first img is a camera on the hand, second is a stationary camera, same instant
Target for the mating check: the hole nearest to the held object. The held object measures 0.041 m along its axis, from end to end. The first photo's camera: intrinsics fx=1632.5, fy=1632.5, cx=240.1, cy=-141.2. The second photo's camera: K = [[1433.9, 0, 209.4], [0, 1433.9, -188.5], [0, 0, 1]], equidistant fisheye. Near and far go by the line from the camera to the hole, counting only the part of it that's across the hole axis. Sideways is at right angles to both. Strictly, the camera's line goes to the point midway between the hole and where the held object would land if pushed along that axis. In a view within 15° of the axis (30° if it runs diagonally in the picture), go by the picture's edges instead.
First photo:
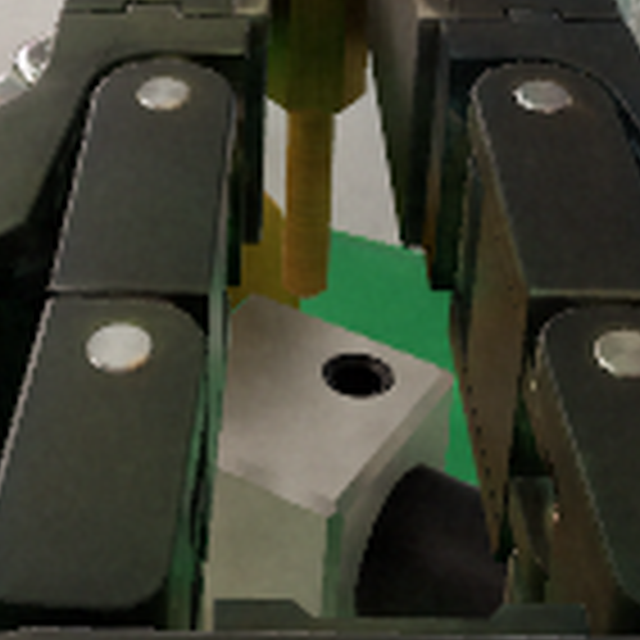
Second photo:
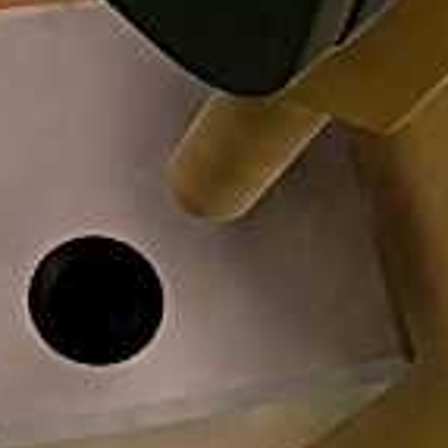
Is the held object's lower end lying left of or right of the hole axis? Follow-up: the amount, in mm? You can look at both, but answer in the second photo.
right, 3 mm
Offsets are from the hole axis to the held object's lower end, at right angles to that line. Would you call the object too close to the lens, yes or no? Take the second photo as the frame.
No
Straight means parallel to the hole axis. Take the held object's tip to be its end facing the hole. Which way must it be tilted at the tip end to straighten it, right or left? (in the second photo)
right
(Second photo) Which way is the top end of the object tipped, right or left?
It's tipped right.
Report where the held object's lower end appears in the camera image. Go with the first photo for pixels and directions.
(304, 290)
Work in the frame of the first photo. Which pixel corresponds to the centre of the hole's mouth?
(357, 374)
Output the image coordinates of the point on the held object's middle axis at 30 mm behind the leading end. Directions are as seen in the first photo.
(314, 31)
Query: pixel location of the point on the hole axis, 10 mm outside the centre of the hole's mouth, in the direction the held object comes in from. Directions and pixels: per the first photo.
(364, 297)
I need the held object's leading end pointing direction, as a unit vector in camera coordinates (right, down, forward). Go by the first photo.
[-0.02, 0.96, 0.26]
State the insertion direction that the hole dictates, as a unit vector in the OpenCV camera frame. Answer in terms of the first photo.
[-0.05, 0.94, 0.33]
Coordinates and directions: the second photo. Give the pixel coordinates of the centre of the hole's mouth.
(96, 300)
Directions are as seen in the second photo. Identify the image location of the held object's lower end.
(210, 181)
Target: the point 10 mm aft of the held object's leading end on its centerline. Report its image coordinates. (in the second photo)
(259, 117)
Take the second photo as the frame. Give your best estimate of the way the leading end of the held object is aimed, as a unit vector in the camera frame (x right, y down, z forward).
[-0.23, 0.53, 0.82]
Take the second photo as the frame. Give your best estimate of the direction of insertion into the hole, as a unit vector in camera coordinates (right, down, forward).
[-0.17, 0.56, 0.81]
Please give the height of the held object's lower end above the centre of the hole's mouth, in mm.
10 mm
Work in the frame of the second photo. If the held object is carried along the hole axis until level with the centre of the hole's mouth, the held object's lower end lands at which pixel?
(181, 238)
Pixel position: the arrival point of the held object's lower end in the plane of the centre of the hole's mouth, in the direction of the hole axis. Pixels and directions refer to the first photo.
(299, 369)
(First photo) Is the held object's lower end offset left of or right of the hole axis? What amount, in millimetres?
left, 6 mm
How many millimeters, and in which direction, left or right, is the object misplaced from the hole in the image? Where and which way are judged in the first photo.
6 mm, left
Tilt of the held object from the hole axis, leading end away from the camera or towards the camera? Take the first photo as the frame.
towards
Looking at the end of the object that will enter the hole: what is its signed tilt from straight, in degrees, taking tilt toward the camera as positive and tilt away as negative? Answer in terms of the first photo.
4°
